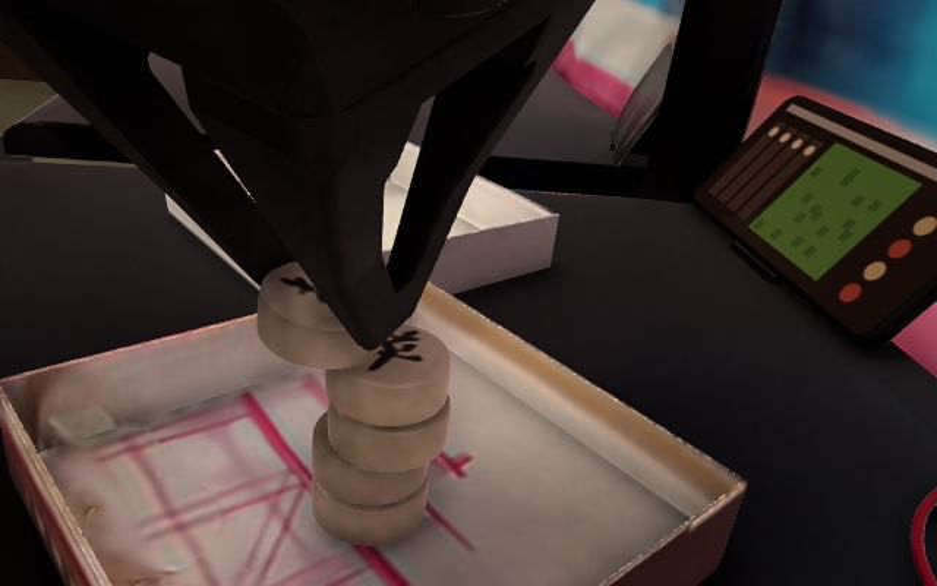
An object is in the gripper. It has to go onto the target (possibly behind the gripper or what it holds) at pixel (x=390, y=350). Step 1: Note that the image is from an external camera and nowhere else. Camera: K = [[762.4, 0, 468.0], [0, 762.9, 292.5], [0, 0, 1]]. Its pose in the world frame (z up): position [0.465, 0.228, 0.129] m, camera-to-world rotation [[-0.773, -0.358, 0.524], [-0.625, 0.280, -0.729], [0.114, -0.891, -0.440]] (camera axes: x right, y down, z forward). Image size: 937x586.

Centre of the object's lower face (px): (321, 332)
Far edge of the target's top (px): (389, 320)
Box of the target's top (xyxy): [327, 320, 451, 384]
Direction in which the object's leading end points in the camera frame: [-0.21, 0.84, 0.49]
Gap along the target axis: 2 mm
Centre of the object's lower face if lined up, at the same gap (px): (390, 341)
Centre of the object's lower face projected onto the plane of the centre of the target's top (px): (320, 342)
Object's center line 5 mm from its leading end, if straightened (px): (321, 312)
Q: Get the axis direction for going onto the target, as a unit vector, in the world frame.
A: [0.00, 0.00, -1.00]
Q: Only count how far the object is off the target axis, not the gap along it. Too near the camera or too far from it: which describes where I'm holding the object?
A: Too far from it.
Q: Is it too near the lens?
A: No
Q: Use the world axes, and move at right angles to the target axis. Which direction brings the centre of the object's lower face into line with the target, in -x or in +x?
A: -x
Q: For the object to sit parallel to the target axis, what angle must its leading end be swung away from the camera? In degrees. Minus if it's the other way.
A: -5
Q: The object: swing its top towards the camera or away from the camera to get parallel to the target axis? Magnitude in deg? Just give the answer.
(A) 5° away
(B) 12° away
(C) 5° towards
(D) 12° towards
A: A
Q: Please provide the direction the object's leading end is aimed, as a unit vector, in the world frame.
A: [0.12, 0.01, -0.99]
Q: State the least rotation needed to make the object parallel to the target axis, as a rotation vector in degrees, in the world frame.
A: [-1, 7, 0]
